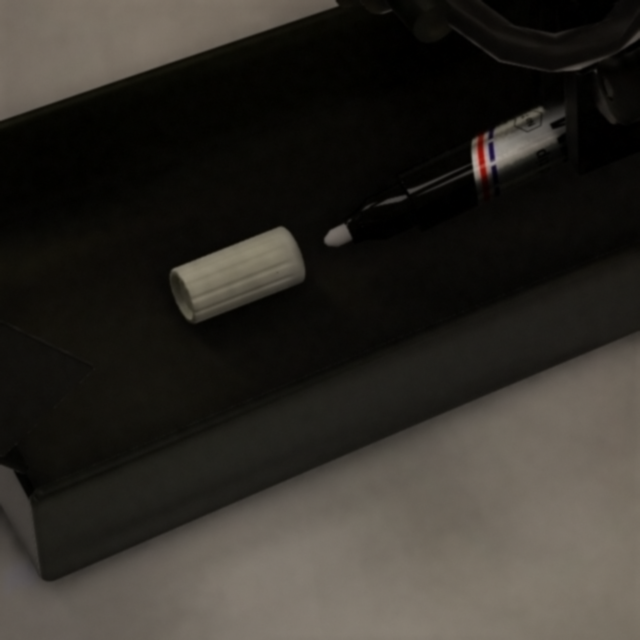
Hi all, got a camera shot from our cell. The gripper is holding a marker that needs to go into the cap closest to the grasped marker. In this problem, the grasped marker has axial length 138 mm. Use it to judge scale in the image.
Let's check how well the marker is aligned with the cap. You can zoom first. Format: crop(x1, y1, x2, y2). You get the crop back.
crop(240, 120, 470, 350)
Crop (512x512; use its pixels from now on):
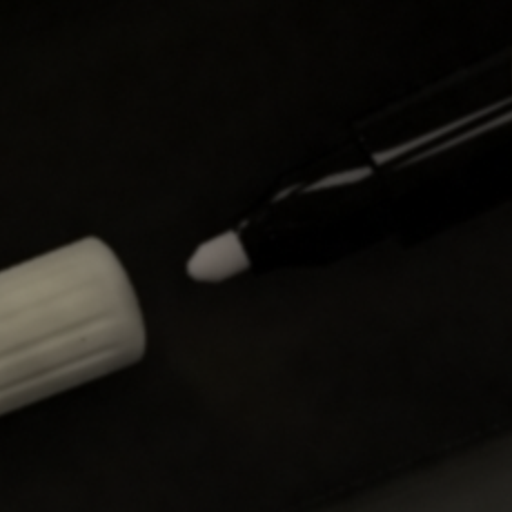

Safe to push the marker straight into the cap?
Not yet. Swing the marker's tail end 4 degrees toward the bottom of the picture and 15 degrees to the far side, pivoting on its leading end. Then guide it straight in.

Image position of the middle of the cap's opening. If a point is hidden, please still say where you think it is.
(115, 299)

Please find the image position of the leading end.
(187, 274)

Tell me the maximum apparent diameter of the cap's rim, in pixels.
114

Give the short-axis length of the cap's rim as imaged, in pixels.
37

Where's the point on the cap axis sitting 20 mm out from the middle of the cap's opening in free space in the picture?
(285, 232)

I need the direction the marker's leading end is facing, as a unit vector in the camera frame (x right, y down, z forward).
[-0.90, 0.43, -0.06]

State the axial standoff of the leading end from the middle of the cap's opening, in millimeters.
8.2

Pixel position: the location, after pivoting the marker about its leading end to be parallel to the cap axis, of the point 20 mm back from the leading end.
(356, 208)

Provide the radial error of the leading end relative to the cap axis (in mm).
0.4
